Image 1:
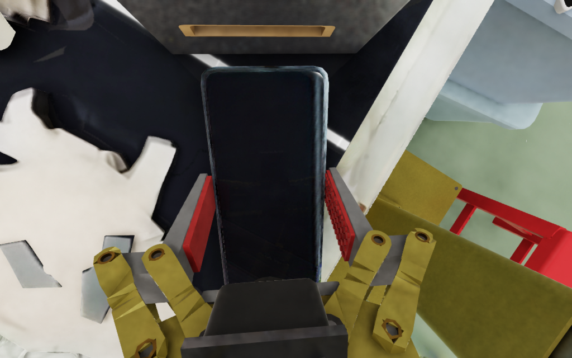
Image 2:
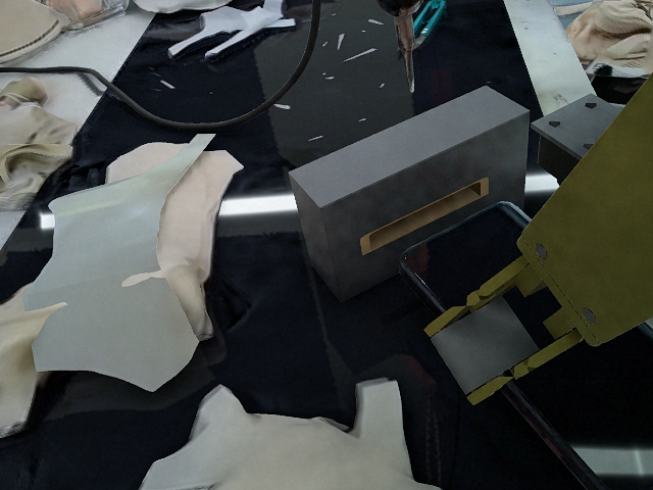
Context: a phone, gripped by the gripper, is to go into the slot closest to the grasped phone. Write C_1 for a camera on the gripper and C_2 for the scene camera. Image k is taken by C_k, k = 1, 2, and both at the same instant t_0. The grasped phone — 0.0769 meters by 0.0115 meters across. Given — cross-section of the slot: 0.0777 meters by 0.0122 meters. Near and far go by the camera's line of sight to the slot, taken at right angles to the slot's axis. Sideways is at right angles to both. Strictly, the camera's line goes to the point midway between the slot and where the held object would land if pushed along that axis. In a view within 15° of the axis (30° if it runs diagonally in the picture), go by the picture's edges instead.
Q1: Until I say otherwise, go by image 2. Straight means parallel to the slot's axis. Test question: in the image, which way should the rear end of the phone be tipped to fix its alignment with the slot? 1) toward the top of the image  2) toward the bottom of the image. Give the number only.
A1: 1
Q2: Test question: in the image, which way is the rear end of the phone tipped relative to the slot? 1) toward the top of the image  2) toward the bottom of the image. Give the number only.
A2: 2
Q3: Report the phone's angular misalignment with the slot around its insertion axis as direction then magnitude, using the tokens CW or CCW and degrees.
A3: CCW 2.3
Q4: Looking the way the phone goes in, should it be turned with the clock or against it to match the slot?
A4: With it
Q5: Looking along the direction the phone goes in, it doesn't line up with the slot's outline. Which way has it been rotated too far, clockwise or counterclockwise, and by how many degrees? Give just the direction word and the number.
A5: counterclockwise 2.3
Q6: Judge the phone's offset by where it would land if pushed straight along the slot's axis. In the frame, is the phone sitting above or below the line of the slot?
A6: Above
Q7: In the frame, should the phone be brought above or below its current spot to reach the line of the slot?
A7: Below
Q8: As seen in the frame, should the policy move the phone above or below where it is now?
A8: Below
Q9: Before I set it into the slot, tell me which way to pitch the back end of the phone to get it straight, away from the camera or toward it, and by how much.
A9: Toward the camera by 4.3°
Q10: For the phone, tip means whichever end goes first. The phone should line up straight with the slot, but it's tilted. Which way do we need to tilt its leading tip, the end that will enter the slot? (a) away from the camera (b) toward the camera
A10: a
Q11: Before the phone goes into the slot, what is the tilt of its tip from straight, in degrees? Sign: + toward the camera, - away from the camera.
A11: +4.3°
